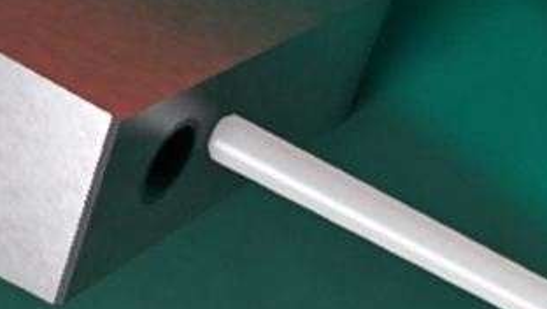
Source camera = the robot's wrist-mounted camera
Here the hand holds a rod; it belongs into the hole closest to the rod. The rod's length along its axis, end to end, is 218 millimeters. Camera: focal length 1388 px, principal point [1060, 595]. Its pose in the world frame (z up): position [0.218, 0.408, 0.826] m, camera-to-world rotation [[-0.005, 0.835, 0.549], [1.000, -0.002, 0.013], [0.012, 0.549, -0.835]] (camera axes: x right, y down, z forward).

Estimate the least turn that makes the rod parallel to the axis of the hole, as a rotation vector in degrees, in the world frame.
[3, -2, 0]
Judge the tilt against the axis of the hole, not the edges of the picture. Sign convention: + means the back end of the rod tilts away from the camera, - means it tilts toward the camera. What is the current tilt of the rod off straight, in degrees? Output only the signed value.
+3
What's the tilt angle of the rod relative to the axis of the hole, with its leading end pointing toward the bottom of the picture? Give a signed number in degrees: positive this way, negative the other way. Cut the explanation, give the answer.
3
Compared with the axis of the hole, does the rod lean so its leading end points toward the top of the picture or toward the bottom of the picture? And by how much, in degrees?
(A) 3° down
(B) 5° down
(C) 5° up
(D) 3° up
A
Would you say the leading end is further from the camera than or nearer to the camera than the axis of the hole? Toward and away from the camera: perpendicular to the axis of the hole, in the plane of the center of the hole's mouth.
further
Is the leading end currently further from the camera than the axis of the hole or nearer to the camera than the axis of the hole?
further
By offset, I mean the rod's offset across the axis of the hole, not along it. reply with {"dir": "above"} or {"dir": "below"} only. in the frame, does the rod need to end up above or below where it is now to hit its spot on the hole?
{"dir": "below"}
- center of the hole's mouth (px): [169, 161]
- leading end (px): [217, 133]
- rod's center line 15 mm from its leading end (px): [381, 219]
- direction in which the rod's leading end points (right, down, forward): [-0.82, -0.42, -0.38]
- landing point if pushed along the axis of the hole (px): [204, 126]
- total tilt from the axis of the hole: 4°
